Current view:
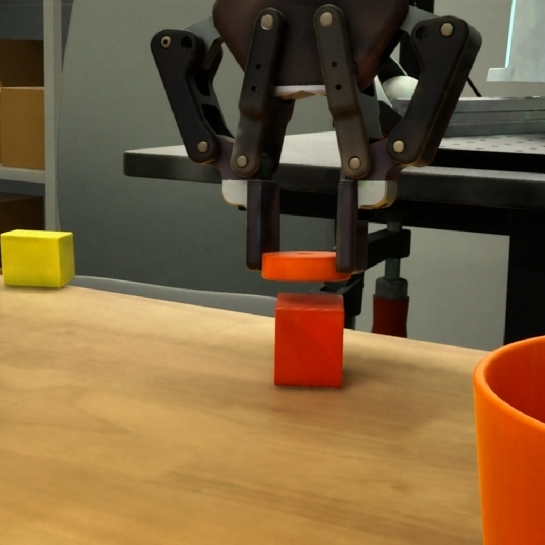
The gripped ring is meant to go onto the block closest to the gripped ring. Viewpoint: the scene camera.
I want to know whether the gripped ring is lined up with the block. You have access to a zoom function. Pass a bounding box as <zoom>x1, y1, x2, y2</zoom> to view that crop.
<zoom>250, 220, 400, 370</zoom>
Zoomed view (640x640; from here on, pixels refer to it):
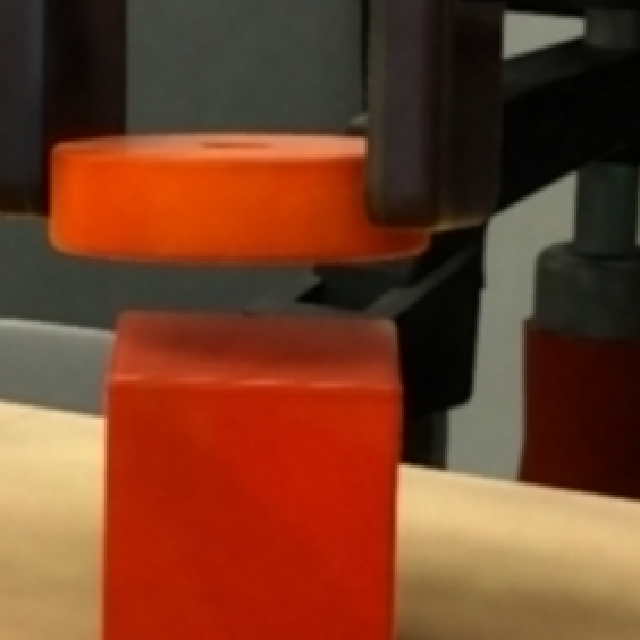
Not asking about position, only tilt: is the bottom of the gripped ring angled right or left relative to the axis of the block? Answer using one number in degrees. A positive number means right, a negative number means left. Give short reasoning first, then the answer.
Bottom at (239, 248)
10 mm back along its center line: (240, 145)
If it were straight, that would be at (243, 147)
The difference has a component of 2.6 px left
At about 10.27 px/mm, that's 2.6 / 10.27 = 0.3 mm
Its rear end leans asin(0.3 / 10) = 2° that way, so its bottom points right
Answer: +2
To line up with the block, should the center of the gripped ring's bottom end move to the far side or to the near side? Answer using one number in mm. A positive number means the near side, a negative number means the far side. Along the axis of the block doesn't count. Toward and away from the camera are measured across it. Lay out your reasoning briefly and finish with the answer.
Bottom at (239, 248), block at (255, 345)
Gap along the axis ≈ 9.3 mm
Pushed straight on, it lands at (236, 341)
Its miss has a component of 3.3 px to the far side
Scale that way ≈ 2.16 px/mm
Offset = 3.3 / 2.16 = 1.5 mm
Answer: +1.5
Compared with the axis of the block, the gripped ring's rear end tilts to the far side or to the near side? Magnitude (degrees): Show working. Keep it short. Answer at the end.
If it were straight, the gripped ring would be seen about 79° from end-on
It's seen about 85° from end-on
Its rear end leans 85 - 79 = 6° to the far side, so its bottom points to the near side
Answer: Far side, 6 degrees
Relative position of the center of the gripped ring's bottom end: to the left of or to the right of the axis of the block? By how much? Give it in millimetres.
Left, 1.9 mm
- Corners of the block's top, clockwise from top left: (117, 305), (397, 315), (403, 387), (104, 376)
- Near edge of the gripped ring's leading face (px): (238, 264)
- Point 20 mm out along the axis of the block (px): (262, 143)
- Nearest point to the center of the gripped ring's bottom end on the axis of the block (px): (258, 251)
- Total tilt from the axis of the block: 7 degrees
